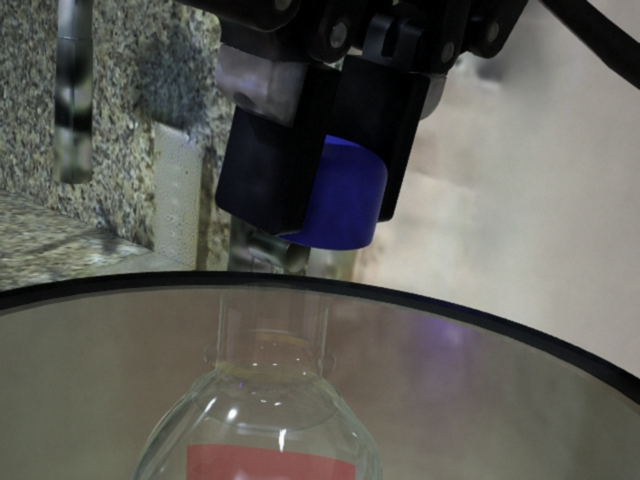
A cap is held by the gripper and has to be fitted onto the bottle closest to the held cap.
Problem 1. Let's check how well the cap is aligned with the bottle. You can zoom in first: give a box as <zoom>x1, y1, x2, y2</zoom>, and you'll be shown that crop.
<zoom>150, 70, 420, 340</zoom>
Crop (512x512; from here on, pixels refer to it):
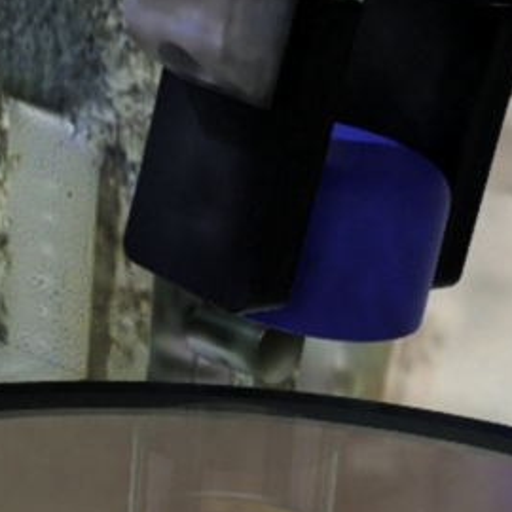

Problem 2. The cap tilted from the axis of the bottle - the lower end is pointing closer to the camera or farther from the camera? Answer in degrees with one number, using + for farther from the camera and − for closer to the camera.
3.5

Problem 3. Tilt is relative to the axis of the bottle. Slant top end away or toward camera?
away

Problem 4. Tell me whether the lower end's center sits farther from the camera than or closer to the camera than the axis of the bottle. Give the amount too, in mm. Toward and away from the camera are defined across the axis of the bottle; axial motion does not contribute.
9 mm farther

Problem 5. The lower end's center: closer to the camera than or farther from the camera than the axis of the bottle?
Farther

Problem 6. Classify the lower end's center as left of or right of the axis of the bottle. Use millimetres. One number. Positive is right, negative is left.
7

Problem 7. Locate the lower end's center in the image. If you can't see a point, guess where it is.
(301, 294)

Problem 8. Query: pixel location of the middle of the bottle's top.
(236, 435)

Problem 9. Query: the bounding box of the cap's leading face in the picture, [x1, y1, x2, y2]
[180, 250, 420, 344]

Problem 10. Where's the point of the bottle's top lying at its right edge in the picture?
(339, 444)

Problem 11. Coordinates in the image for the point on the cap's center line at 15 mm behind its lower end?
(328, 183)

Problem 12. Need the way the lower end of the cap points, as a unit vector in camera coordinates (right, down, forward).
[-0.22, 0.92, 0.32]

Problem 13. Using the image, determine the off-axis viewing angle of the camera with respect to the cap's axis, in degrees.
71.9

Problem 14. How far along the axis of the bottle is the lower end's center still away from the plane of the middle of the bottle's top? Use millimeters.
16 mm

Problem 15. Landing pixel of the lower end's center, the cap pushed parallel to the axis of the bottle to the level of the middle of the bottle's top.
(290, 415)
